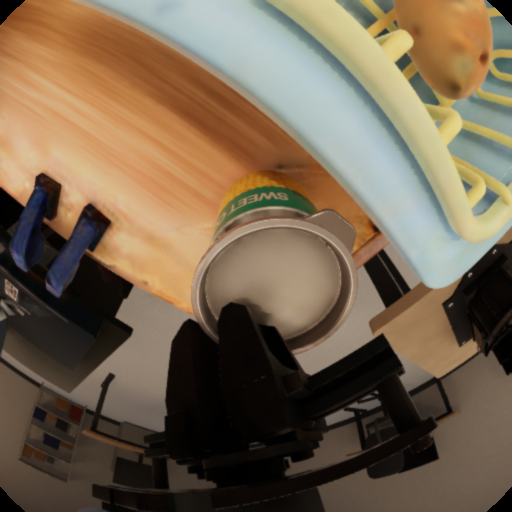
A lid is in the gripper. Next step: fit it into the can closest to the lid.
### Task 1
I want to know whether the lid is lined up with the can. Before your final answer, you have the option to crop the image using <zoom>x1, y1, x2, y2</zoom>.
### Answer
<zoom>150, 140, 420, 410</zoom>
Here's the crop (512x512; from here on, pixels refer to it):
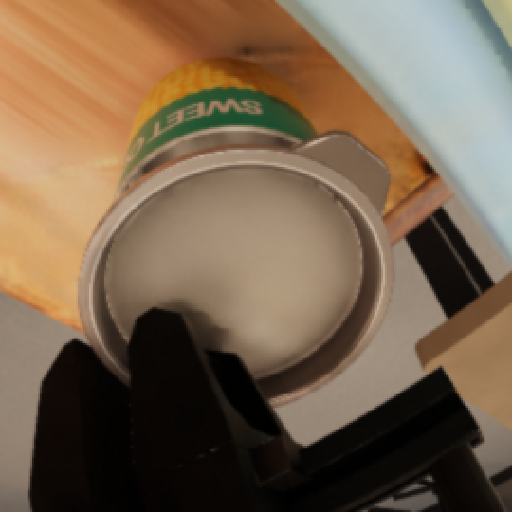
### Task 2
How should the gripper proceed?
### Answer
Tilt the lid's back end 4° left and 11° away from the camera, pivoting on its leading end. Shift the lid 4 mm away from the camera. Then slide it straight in.
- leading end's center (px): (236, 283)
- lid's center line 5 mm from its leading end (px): (239, 297)
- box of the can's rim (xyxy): [113, 132, 348, 318]
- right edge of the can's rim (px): (349, 226)
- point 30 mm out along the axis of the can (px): (244, 338)
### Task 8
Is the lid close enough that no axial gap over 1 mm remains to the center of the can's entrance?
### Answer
no
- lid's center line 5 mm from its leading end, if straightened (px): (238, 301)
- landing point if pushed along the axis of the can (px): (230, 229)
